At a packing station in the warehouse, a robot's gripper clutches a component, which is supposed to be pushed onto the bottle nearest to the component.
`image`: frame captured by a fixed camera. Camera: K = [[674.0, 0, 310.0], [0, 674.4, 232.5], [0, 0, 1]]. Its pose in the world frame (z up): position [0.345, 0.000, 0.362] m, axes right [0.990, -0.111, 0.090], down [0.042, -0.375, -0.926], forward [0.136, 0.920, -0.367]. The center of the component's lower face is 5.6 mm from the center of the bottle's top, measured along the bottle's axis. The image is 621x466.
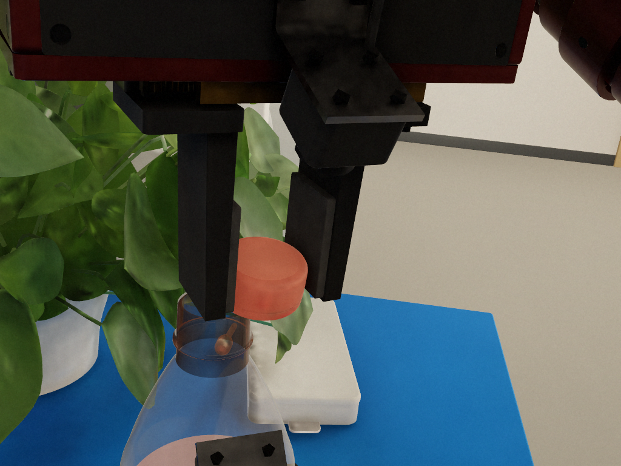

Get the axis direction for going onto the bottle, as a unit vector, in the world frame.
[0.00, 0.00, -1.00]
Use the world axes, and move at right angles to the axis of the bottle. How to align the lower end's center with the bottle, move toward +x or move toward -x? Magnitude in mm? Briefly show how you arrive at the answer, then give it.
Move to the right ≈ -15.0 mm, along [1.00, -0.04, 0.00]
Move away from the viewer ≈ 2.9 mm, along [0.04, 1.00, 0.00]
x: -15.0 × 1.0 + 2.9 × 0.04 = -14.9 mm
Final answer: -x, 14.9 mm
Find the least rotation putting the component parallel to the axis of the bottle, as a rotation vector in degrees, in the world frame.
[-10, -4, 0]
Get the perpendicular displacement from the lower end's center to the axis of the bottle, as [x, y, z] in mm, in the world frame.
[-14.9, 3.4, 0.0]
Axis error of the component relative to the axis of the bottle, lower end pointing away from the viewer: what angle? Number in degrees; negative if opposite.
10
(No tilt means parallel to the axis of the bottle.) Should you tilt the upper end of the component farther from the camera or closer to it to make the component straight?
farther
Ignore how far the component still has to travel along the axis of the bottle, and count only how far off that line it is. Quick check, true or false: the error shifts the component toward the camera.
True
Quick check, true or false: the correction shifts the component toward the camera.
False
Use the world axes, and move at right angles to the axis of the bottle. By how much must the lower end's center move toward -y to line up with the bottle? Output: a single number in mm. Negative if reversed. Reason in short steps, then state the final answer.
Move to the right ≈ -15.0 mm, along [1.00, -0.04, 0.00]
Move away from the viewer ≈ 2.9 mm, along [0.04, 1.00, 0.00]
y: -15.0 × -0.04 + 2.9 × 1.0 = 3.5 mm
Final answer: -3.5
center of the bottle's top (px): (214, 302)
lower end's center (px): (258, 293)
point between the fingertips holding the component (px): (259, 287)
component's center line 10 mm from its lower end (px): (262, 270)
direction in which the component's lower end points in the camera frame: [-0.17, 0.84, 0.52]
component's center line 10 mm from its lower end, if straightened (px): (260, 267)
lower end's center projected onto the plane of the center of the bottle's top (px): (257, 308)
